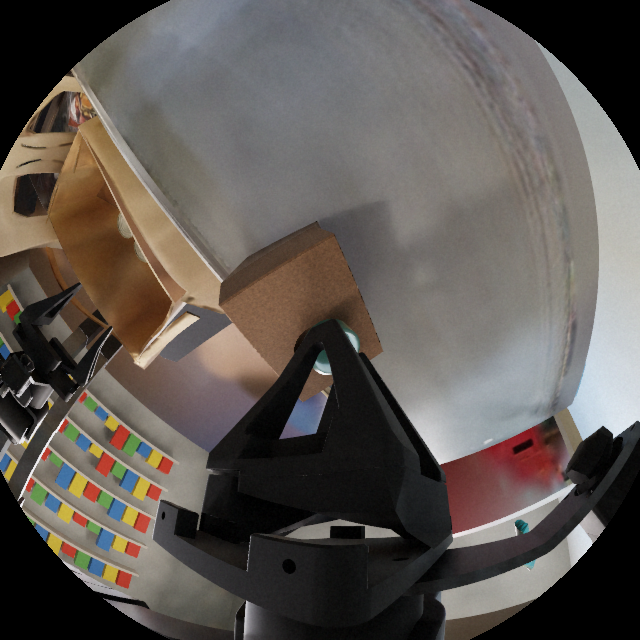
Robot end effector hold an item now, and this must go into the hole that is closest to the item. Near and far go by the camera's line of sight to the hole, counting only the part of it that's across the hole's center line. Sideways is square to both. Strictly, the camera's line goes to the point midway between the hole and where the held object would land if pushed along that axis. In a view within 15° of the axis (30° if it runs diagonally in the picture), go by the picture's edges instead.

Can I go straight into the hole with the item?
Not yet. Tilt the item's back end 4° left, pivoting on its leading end. Move the item 4.7 mm left and 2.2 mm away from the camera. Then push it straight in.
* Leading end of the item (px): [327, 342]
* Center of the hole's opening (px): [320, 346]
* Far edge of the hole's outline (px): [330, 362]
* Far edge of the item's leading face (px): [337, 358]
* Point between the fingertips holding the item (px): [339, 342]
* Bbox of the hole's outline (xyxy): [294, 323, 344, 368]
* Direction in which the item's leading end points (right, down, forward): [-0.38, -0.41, 0.83]
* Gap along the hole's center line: 2.7 mm
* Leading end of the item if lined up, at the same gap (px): [321, 349]
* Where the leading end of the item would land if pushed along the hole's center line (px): [325, 339]
